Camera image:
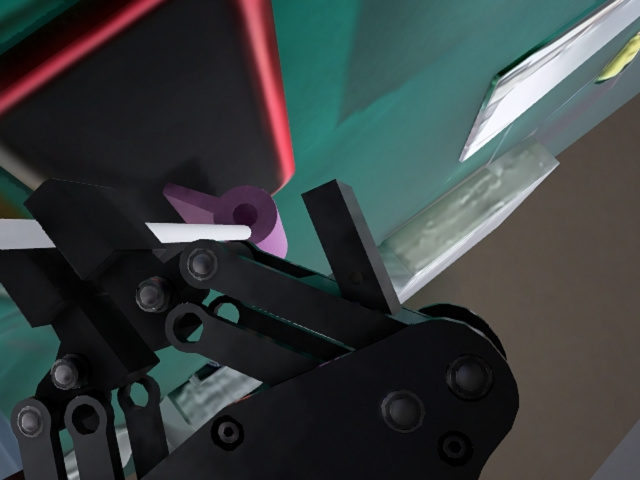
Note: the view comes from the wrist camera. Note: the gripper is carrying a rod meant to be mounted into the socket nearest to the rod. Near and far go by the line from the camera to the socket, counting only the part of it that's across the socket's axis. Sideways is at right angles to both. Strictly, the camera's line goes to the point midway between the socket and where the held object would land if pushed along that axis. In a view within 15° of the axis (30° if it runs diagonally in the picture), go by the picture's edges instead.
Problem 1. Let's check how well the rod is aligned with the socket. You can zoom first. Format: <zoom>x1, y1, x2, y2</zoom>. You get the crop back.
<zoom>190, 190, 290, 290</zoom>
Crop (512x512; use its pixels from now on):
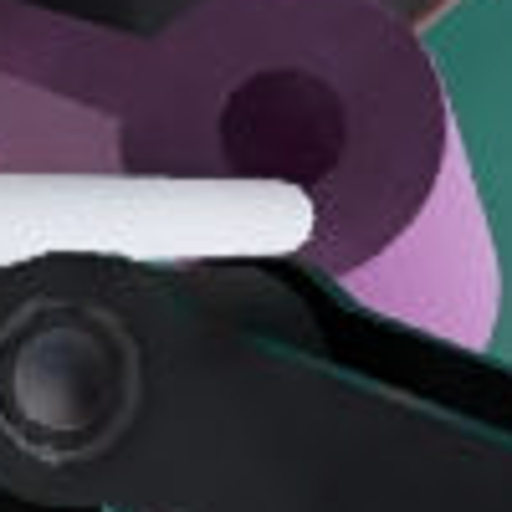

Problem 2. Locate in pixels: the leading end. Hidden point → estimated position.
(282, 217)

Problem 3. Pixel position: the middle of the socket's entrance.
(283, 130)

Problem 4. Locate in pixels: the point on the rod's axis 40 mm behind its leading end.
(42, 219)

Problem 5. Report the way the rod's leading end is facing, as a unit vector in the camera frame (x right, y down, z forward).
[0.20, -0.01, 0.98]

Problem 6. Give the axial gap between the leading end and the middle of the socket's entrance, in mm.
1.6 mm

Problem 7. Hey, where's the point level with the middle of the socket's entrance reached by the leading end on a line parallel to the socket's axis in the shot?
(286, 224)

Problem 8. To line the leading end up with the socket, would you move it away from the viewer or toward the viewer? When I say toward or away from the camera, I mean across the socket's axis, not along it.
Away

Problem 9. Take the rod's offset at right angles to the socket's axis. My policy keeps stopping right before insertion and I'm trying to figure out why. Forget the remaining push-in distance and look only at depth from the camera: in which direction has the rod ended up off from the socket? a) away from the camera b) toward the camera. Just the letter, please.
b

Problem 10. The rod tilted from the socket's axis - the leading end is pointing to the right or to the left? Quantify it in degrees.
Right, 16°

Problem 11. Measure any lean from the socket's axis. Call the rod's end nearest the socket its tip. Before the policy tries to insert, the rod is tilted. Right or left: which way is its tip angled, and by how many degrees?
Right, 16 degrees

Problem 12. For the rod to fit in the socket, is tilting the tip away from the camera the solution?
No
